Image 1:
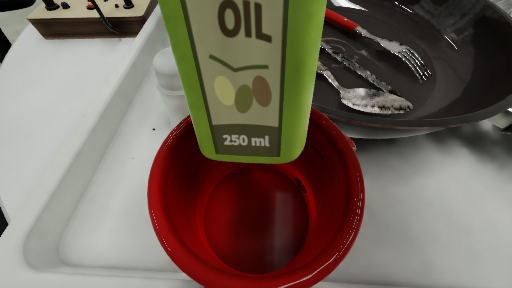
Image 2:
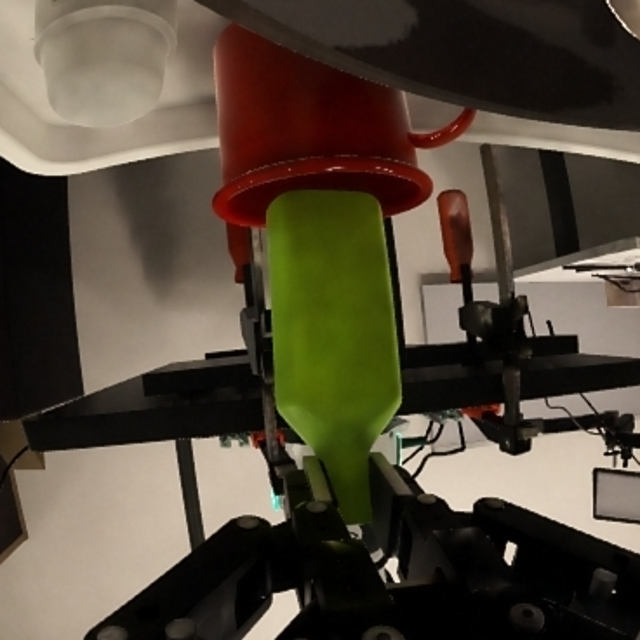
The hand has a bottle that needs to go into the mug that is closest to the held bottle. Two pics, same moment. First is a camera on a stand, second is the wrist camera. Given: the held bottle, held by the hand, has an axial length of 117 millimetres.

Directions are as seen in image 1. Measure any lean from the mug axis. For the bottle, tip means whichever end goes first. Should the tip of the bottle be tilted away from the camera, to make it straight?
Yes

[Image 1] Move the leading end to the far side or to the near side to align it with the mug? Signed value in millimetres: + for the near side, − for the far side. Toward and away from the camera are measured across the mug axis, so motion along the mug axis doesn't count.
10.9

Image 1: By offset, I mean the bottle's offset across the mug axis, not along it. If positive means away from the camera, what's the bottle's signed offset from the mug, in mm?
+10.9 mm

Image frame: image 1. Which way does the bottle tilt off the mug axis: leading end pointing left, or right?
Right
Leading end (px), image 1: [252, 139]
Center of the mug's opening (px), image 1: [255, 167]
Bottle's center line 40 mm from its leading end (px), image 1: [246, 38]
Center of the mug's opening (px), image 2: [323, 204]
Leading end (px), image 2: [323, 209]
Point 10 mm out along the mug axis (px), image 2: [326, 227]
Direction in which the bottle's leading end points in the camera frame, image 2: [-0.04, -0.99, 0.14]
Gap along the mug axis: 5.3 mm
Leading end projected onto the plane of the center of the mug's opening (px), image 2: [321, 197]
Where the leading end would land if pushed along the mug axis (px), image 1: [252, 145]

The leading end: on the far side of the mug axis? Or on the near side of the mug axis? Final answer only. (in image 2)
Near side
